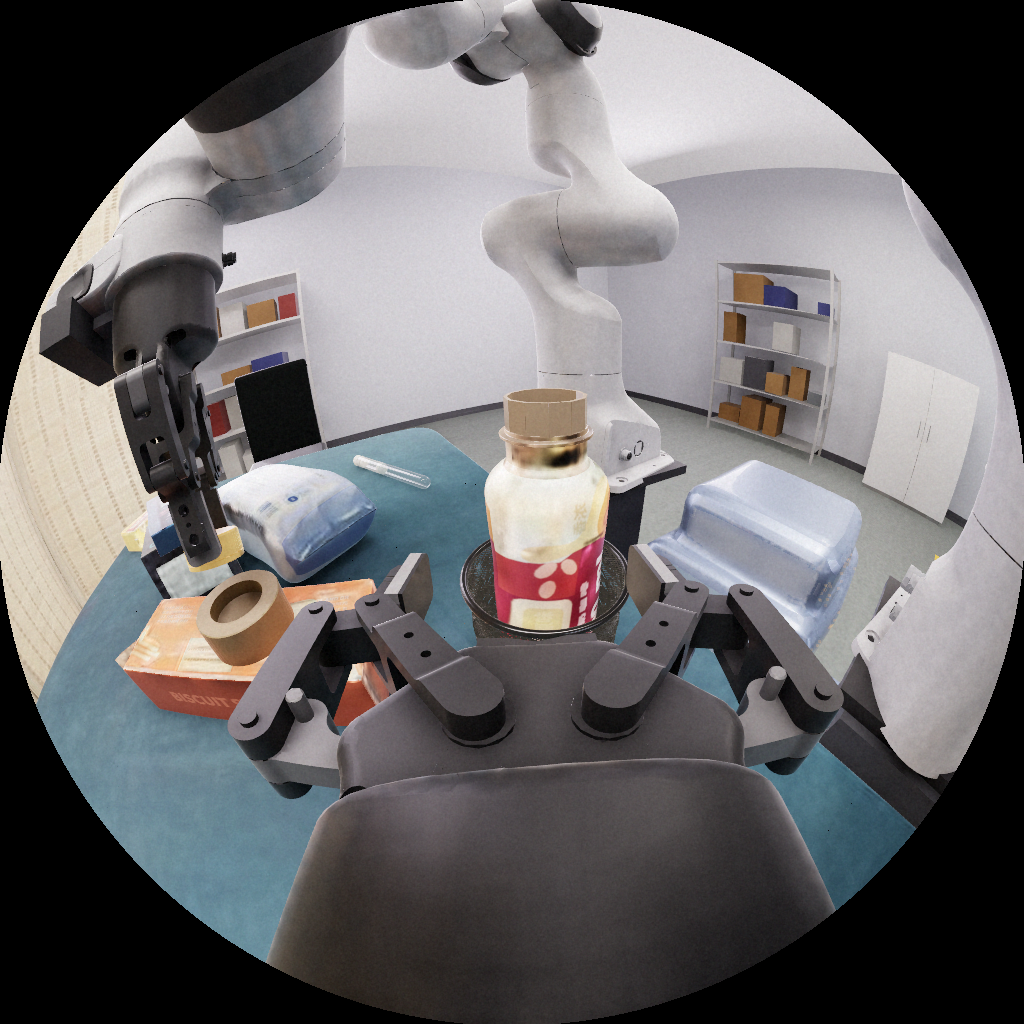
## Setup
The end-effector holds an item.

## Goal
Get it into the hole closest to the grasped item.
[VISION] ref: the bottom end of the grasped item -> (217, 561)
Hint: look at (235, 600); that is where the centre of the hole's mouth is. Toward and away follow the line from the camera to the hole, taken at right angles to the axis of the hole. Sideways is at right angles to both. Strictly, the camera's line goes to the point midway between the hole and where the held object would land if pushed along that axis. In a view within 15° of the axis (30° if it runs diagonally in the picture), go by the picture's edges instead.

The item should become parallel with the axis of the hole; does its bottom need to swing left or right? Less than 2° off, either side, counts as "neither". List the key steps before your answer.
Bottom at (217, 561)
10 mm back along its center line: (212, 545)
If it were straight, that would be at (210, 547)
The difference has a component of 2.7 px right
At about 1.5 px/mm, that's 2.7 / 1.5 = 1.8 mm
Its rear end leans asin(1.8 / 10) = 10° that way, so its bottom points left
Answer: right

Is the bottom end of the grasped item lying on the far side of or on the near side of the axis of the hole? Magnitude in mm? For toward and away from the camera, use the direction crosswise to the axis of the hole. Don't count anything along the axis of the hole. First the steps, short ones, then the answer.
Bottom at (217, 561), hole at (235, 600)
Gap along the axis ≈ 27.9 mm
Pushed straight in, it lands at (235, 596)
Its miss has a component of 3.6 px to the far side
Scale that way ≈ 0.76 px/mm
Offset = 3.6 / 0.76 = 4.7 mm
Answer: 4.7 mm to the far side

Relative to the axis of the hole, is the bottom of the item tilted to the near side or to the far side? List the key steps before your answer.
If it were straight, the item would be seen about 67° from end-on
It's seen about 81° from end-on
Its rear end leans 81 - 67 = 14° to the far side, so its bottom points to the near side
Answer: near side
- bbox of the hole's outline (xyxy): [210, 580, 262, 623]
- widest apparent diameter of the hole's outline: 59 px
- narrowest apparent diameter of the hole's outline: 32 px
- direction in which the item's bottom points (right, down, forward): [0.14, 0.96, 0.22]
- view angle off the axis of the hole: 61°
